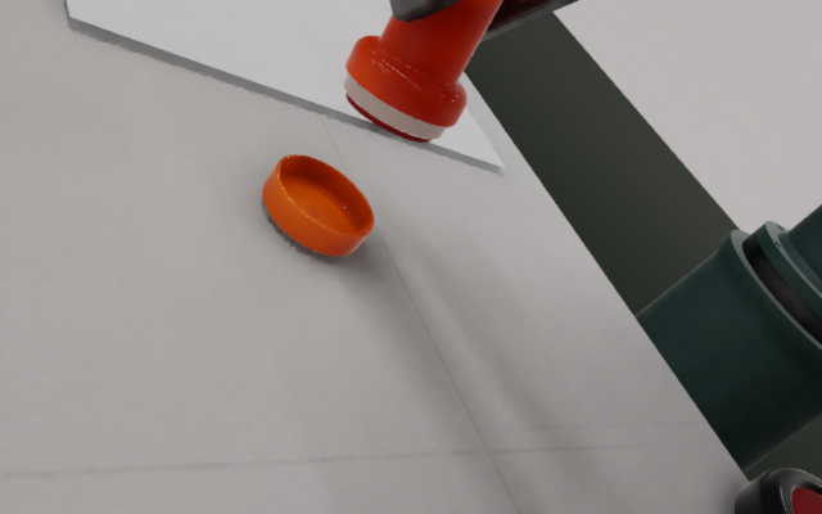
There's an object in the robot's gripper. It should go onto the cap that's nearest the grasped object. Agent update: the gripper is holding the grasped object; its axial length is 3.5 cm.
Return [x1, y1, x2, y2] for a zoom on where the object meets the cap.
[180, 0, 580, 400]
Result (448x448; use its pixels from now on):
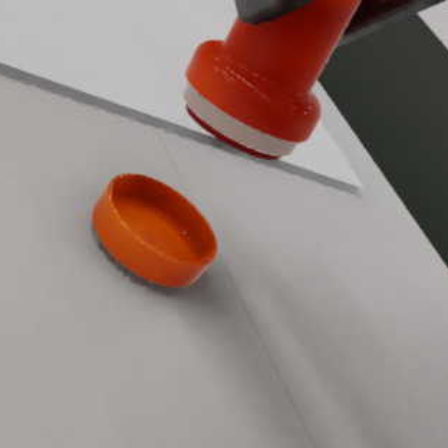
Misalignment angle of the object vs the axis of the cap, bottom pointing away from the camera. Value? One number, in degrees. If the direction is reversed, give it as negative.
-5.4
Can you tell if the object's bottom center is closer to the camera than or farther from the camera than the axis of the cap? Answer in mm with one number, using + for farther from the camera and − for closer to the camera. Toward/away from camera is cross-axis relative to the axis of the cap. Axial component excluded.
2.0
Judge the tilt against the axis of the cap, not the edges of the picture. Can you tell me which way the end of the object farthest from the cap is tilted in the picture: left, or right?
Left
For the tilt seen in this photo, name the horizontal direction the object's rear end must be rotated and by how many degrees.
Right, 9.1°
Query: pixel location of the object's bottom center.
x=234, y=130
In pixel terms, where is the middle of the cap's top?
x=164, y=217
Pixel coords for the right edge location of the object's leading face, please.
x=285, y=159
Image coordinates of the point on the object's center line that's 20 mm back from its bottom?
x=285, y=32
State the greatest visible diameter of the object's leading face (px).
118 px
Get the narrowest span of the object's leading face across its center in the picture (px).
33 px
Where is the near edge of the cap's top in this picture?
x=144, y=244
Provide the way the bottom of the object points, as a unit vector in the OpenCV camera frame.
[-0.47, 0.78, 0.41]
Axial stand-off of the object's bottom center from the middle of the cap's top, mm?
22.6 mm
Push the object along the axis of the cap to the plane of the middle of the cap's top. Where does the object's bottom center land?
x=169, y=215
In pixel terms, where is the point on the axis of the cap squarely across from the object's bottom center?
x=230, y=131
